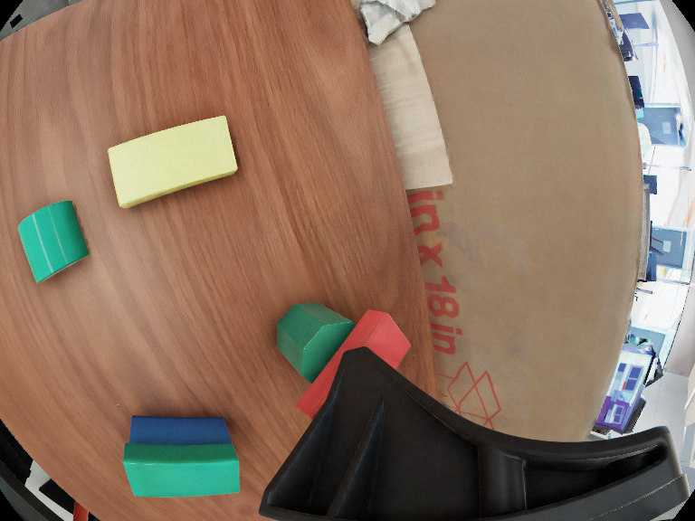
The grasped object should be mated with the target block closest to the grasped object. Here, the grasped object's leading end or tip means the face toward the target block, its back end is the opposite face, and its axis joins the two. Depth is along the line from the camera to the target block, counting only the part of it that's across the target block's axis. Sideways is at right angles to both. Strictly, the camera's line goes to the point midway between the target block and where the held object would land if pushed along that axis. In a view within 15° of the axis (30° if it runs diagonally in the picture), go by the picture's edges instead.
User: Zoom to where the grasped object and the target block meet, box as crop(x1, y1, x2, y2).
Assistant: crop(280, 280, 440, 440)
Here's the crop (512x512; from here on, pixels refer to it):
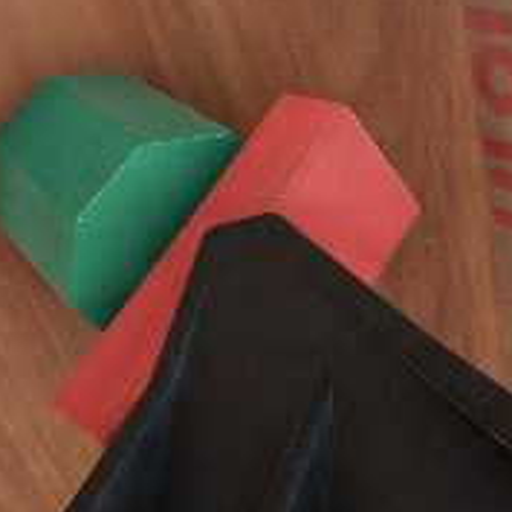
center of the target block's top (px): (182, 247)
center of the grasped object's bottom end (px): (220, 290)
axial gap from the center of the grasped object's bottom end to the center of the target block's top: 6.9 mm
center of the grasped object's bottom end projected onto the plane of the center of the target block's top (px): (197, 272)
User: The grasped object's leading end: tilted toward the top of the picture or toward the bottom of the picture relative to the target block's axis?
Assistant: down
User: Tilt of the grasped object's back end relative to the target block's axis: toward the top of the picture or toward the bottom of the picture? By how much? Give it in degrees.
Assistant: up, 9°
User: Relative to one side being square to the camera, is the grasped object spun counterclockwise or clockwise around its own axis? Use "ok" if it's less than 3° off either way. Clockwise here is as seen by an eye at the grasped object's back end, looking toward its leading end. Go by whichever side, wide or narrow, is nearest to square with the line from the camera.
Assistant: clockwise
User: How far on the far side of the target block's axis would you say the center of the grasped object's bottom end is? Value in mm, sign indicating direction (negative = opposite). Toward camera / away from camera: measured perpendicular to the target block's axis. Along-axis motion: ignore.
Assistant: 6.0
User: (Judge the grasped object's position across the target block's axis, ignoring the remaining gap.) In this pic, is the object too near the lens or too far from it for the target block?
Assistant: Too far
